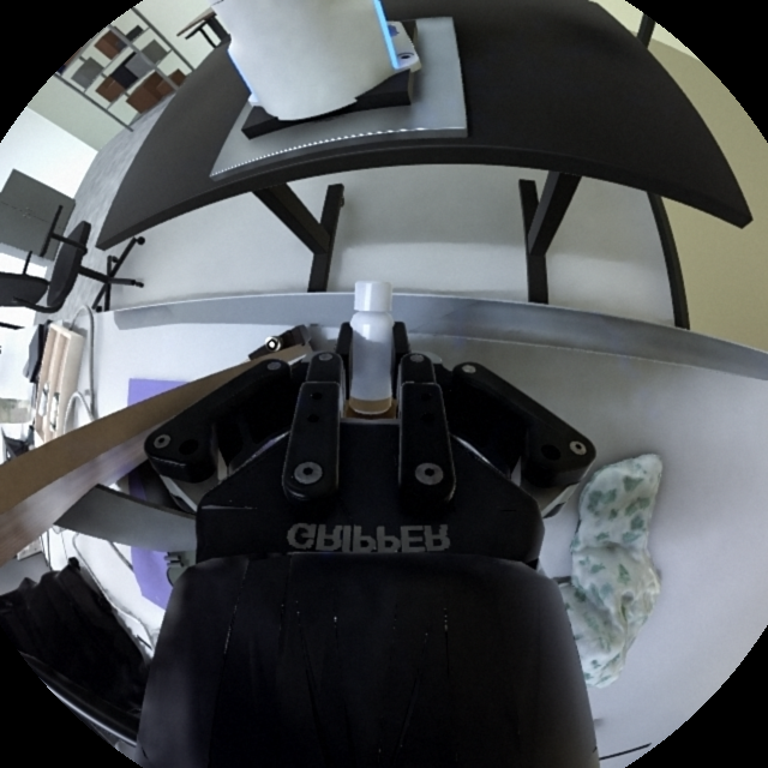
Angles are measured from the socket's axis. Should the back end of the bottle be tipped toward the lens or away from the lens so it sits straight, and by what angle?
Toward the lens, 12°
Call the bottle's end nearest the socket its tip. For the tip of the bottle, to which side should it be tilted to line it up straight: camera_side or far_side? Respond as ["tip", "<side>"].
["tip", "far_side"]
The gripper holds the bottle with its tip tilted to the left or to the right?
The tip is tilted to the left.
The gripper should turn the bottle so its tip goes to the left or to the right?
So the tip goes to the right.
